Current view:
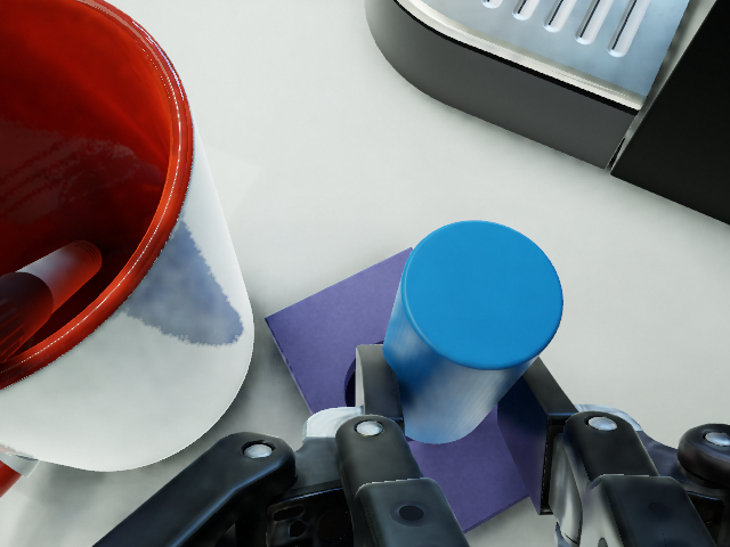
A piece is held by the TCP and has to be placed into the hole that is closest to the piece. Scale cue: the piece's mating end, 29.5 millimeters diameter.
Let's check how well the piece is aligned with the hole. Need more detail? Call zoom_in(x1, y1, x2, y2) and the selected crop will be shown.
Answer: zoom_in(320, 230, 610, 520)
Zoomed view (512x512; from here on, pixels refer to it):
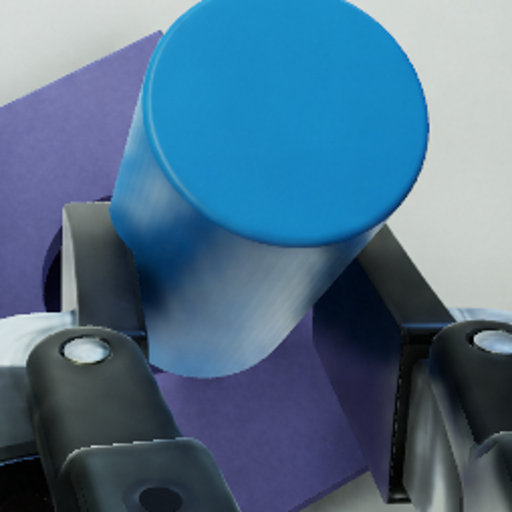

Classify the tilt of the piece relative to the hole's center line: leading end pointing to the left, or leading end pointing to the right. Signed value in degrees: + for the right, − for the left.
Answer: -3

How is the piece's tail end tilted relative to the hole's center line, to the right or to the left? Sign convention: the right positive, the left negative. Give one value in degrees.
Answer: 3

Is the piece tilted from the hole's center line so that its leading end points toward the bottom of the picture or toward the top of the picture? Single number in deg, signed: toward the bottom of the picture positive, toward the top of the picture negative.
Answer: 3

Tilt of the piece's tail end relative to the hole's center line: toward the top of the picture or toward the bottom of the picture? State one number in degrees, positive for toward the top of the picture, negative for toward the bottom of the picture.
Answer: 3

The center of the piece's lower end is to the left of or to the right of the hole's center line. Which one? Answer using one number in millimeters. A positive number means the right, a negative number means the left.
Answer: 8

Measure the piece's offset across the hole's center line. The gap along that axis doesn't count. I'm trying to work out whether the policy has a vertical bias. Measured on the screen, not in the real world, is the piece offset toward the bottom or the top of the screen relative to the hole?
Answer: Bottom

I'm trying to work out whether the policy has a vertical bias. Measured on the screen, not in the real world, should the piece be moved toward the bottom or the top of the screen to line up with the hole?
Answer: Top
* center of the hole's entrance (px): (134, 281)
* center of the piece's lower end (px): (197, 275)
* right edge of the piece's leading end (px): (299, 277)
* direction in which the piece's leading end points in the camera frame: [-0.07, 0.43, 0.90]

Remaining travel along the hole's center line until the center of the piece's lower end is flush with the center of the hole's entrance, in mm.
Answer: Can't tell exactly from nearly end-on: probably 16 to 38 mm. A look from the side would help.
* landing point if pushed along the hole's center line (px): (183, 314)
